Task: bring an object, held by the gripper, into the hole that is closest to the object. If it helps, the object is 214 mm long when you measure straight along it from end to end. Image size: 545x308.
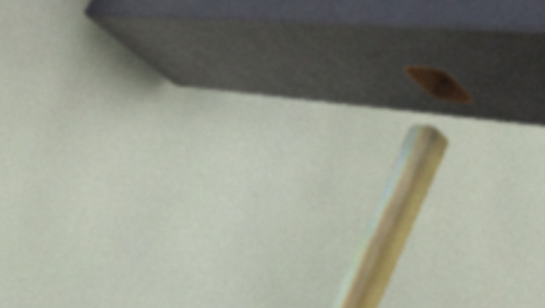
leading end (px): (430, 133)
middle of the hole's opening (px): (438, 84)
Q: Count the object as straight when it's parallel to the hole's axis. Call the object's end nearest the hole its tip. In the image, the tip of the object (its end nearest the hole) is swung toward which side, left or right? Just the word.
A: left
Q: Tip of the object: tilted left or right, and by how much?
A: Left by 3°
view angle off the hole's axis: 70°
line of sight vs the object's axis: 68°
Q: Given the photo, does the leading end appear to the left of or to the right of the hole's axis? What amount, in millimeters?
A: right, 1.8 mm
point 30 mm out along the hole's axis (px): (330, 296)
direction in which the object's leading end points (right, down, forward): [0.39, -0.86, 0.33]
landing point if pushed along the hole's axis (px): (449, 95)
